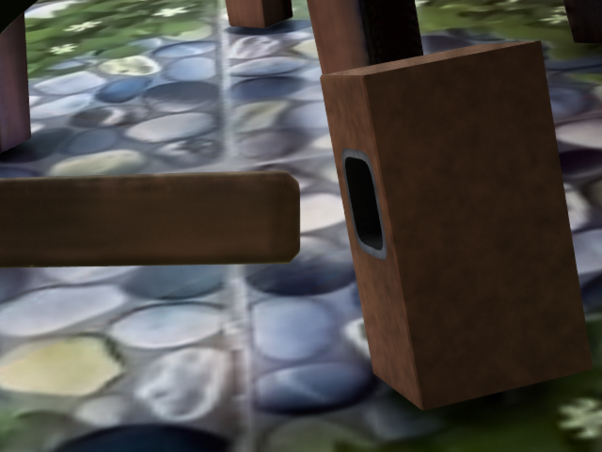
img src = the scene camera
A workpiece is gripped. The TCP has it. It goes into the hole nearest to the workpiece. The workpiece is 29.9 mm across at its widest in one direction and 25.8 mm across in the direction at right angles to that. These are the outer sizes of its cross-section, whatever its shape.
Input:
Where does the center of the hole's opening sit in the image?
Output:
[363, 202]
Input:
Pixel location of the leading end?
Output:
[294, 216]
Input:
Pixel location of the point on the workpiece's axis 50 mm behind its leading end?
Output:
[117, 218]
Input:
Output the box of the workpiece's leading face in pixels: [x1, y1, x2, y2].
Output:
[288, 174, 301, 260]
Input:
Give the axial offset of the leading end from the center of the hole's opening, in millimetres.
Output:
21.4 mm
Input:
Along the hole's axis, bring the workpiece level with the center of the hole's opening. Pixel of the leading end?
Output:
[365, 200]
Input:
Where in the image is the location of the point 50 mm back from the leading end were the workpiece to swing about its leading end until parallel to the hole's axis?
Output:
[122, 252]
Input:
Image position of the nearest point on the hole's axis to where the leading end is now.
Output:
[292, 218]
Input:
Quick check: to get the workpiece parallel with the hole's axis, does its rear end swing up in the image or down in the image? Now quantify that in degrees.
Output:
down, 11°
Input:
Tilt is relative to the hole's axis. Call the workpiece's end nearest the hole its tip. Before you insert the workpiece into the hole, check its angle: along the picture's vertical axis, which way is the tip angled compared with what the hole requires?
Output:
Down
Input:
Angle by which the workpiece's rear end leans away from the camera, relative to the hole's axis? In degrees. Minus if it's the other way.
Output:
3
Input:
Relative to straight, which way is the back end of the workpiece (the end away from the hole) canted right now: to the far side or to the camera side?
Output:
Far side
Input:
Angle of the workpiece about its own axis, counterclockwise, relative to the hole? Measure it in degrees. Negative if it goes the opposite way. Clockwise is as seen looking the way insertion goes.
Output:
3
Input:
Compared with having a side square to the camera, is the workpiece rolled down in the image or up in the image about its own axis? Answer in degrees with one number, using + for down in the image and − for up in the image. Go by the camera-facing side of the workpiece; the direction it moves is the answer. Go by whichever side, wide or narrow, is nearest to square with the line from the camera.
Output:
3
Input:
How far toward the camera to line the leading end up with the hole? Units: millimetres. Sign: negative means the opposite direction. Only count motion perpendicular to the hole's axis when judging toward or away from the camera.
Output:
-3.5
